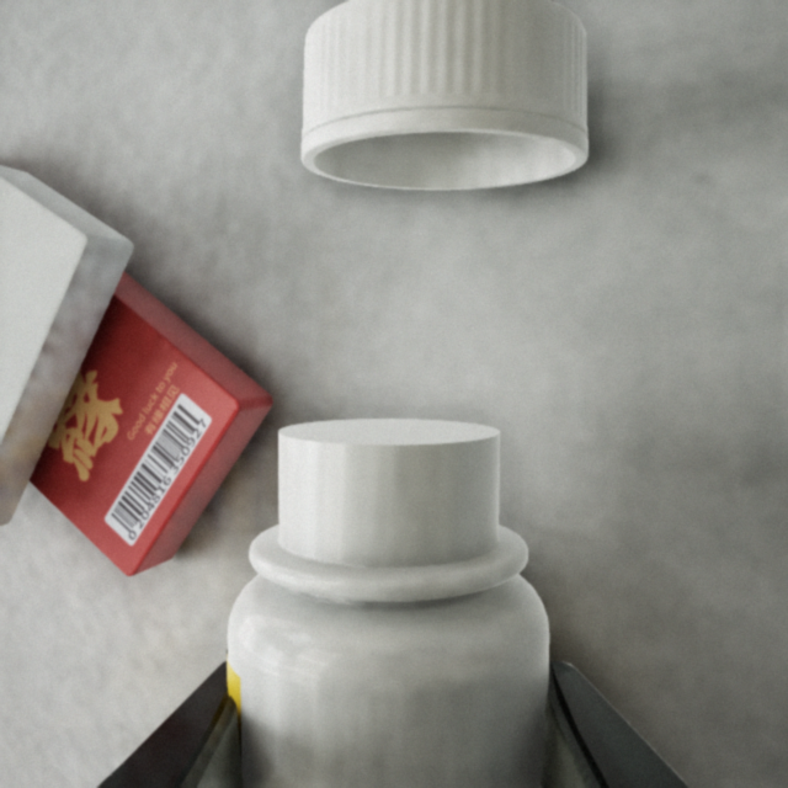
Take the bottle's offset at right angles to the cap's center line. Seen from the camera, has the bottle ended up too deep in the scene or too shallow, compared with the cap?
Too shallow

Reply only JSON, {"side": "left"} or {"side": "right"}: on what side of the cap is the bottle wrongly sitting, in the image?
{"side": "left"}
